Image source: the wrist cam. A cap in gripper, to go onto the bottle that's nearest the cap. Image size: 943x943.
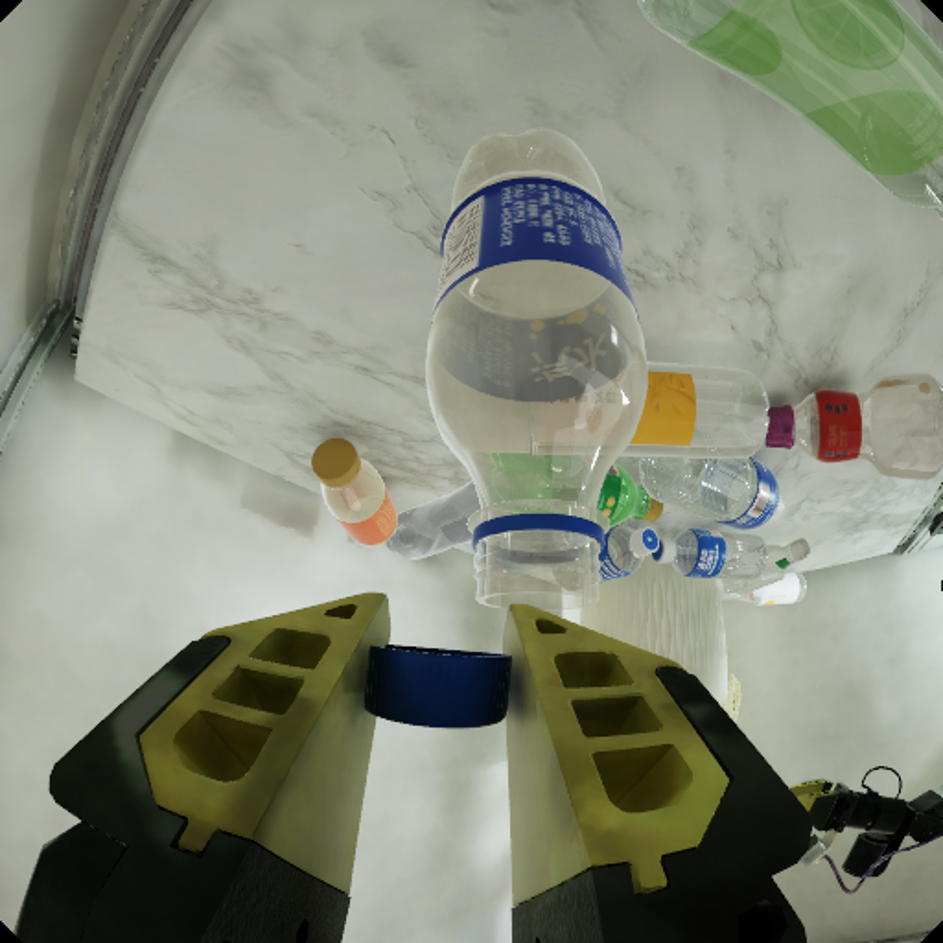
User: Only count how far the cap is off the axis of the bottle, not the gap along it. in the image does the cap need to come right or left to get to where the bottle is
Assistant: right
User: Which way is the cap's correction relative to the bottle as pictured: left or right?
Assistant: Right
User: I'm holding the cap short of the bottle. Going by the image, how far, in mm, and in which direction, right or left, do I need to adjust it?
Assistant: 18.9 mm, right
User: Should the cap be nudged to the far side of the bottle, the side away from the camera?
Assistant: Yes
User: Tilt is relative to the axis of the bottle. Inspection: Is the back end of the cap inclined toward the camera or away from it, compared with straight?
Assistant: The back end is inclined 4° away from the camera.
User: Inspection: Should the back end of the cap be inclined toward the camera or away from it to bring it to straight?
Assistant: The back end should be inclined 4° toward the camera.
